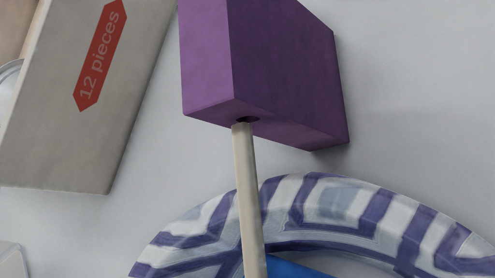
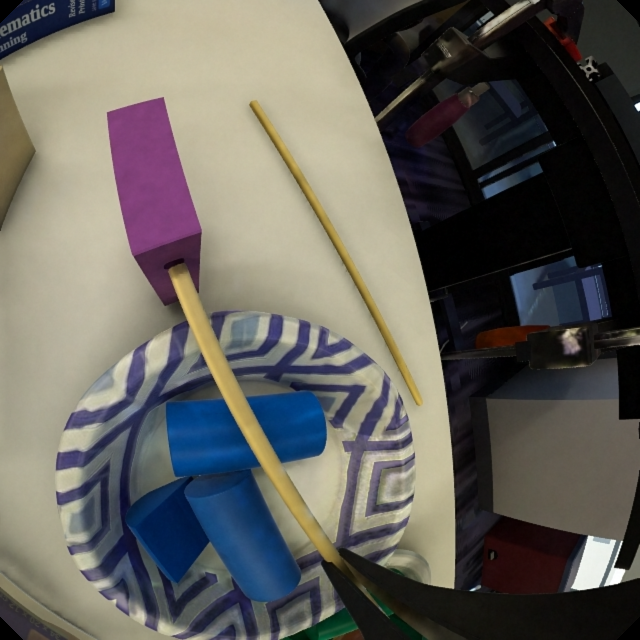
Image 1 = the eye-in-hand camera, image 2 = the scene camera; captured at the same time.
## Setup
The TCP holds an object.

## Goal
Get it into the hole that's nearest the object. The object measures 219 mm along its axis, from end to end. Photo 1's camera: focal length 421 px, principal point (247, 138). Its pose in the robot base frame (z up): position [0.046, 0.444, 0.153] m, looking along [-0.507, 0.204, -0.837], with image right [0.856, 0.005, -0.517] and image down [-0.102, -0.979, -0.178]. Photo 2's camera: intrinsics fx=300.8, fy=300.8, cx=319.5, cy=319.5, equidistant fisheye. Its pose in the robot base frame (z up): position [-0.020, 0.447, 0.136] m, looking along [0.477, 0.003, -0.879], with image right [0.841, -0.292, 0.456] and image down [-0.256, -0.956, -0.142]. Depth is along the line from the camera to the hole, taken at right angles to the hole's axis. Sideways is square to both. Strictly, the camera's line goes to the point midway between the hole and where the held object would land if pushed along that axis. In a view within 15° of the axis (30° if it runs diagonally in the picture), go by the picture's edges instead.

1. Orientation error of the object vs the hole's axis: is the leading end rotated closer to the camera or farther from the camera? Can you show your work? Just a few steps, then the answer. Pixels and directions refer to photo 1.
If it were straight, the object would be seen about 73° from end-on
It's seen about 71° from end-on
Its tail end leans 73 - 71 = 2° closer to the camera, so its leading end points farther from the camera
So: farther
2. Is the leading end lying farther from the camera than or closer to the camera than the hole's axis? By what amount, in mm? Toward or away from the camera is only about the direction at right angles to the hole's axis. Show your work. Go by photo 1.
Photo 1: leading end at (241, 124), hole at (247, 119)
Photo 2: leading end at (176, 267), hole at (174, 263)
Let g be the gap along the axis, d the offset away from photo 1's camera, and s the offset to the right in photo 1
s ≈ -1.9 mm
In photo 1 it looks 1.3 mm out along the axis: 0.95 g + 0.3 d = 1.3
In photo 2 it looks 0.4 mm across the axis (right is positive): -0.59 d + 0.81 s = 0.4
Solving: g = 2.4 mm, d = -3.3 mm
So: 3.3 mm closer
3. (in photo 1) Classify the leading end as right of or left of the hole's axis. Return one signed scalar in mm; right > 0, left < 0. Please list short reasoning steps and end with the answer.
Leading end at (241, 124), hole at (247, 119)
Gap along the axis ≈ 2.4 mm
Pushed straight in, it lands at (240, 116)
Its miss has a component of 7.0 px left
Scale that way ≈ 3.61 px/mm
Offset = 7.0 / 3.61 = 1.9 mm
So: -1.9
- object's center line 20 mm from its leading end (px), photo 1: (248, 197)
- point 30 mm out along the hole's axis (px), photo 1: (257, 228)
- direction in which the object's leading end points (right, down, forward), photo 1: [-0.10, -0.95, 0.30]
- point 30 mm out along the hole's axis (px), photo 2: (213, 366)
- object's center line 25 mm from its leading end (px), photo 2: (214, 355)
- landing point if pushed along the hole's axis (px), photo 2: (174, 259)
